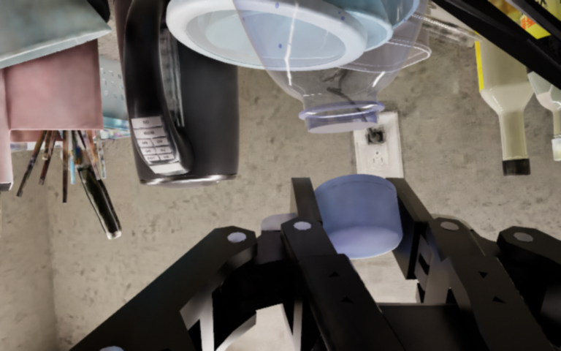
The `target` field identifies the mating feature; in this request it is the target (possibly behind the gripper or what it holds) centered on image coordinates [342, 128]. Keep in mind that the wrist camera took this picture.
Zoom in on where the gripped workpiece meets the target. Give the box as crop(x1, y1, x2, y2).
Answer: crop(240, 90, 460, 310)
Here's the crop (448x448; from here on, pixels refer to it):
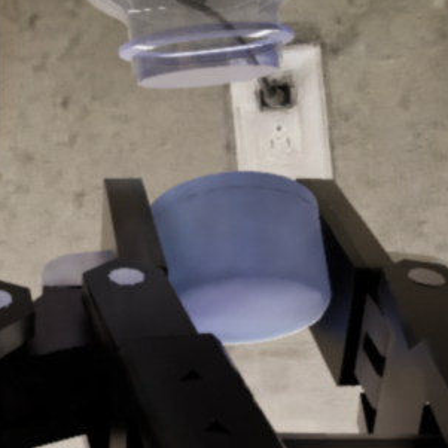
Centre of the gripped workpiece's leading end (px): (229, 216)
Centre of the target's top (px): (207, 77)
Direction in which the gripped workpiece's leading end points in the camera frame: [-0.02, -0.85, 0.53]

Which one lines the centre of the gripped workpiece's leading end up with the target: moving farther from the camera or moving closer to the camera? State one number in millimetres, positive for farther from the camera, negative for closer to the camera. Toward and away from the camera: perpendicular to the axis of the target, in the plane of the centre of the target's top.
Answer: -1
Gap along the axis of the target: 25 mm

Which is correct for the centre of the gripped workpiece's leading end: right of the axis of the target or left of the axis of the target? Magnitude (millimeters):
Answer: Right, 2 mm

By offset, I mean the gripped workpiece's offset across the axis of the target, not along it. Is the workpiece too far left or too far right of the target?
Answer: right
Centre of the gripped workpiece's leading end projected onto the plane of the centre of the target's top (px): (217, 77)

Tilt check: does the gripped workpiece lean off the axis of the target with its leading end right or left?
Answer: Left
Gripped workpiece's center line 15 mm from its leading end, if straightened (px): (237, 301)

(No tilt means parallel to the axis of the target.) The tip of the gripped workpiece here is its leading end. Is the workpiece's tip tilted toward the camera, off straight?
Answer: No.
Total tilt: 30°
